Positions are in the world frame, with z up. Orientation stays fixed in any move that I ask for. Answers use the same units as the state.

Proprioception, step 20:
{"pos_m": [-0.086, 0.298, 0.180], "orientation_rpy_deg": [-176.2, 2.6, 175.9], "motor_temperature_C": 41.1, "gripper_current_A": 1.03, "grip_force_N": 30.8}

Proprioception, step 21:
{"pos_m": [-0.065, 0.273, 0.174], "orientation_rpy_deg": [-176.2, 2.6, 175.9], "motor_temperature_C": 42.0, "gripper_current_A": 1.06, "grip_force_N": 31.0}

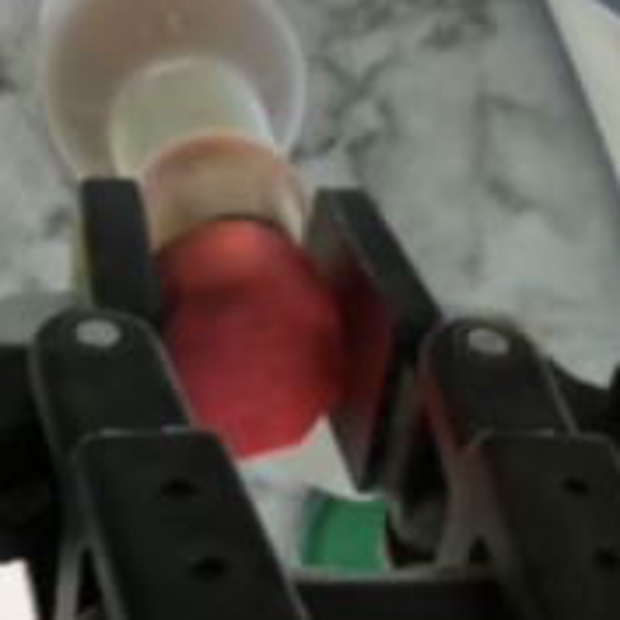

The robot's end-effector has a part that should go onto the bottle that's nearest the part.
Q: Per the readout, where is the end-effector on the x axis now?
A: -0.065 m
